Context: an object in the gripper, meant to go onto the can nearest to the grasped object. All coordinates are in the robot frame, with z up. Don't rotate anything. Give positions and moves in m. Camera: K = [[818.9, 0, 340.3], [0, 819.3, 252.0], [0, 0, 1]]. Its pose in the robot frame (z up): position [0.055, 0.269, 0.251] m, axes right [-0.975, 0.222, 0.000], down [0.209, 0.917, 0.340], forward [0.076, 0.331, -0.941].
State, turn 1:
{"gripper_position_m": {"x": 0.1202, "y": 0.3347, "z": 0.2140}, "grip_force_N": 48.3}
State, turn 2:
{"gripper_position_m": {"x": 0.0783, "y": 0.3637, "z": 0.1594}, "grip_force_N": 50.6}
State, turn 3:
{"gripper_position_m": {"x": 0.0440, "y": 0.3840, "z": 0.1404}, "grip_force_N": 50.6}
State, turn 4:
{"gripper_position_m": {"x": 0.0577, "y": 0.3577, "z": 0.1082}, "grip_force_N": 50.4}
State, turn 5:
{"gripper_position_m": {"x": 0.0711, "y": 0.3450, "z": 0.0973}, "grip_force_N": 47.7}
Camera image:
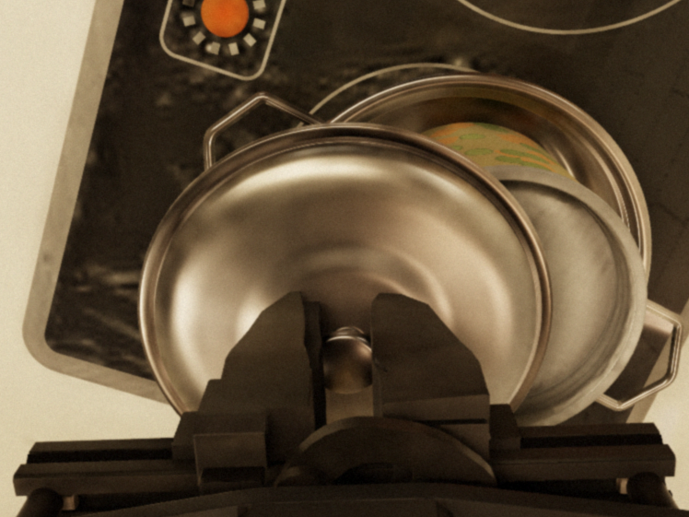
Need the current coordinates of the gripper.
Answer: {"x": 0.0711, "y": 0.3450, "z": 0.0973}
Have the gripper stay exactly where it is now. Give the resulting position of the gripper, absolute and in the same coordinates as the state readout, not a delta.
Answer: {"x": 0.0711, "y": 0.3450, "z": 0.0973}
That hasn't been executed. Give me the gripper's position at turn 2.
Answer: {"x": 0.0783, "y": 0.3637, "z": 0.1594}
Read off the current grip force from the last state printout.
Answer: 47.7 N
